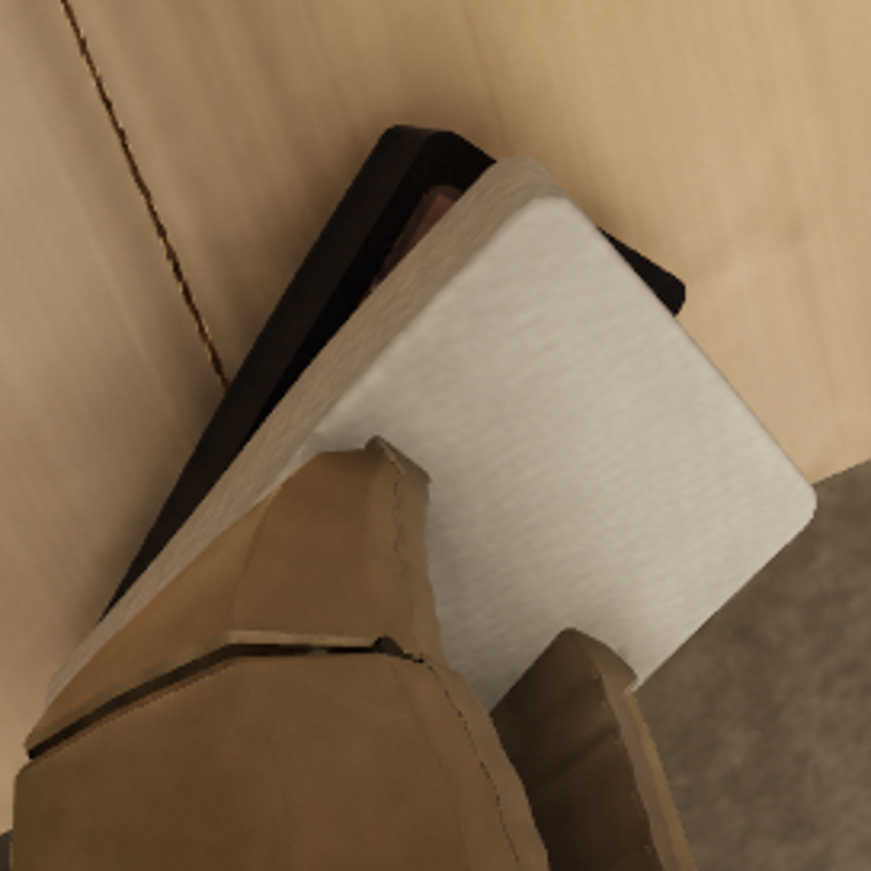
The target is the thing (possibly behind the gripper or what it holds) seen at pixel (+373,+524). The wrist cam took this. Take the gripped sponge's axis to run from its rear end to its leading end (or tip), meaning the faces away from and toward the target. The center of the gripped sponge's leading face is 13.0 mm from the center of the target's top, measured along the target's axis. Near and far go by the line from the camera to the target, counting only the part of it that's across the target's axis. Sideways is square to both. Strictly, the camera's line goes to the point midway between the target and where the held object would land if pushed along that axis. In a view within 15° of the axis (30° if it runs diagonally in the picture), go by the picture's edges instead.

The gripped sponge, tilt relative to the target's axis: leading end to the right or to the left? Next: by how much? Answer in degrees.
6 deg right

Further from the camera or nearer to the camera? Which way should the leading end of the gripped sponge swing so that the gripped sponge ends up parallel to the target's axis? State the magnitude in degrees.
9 deg further

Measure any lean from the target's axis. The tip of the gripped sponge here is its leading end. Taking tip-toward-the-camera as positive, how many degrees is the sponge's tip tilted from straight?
9 degrees

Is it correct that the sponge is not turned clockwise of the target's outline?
No

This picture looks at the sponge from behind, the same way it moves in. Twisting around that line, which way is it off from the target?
Clockwise.
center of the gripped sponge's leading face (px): (428, 545)
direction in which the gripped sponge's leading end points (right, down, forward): [-0.16, -0.45, 0.88]
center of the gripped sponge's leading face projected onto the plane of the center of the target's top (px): (412, 512)
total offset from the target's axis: 7 mm
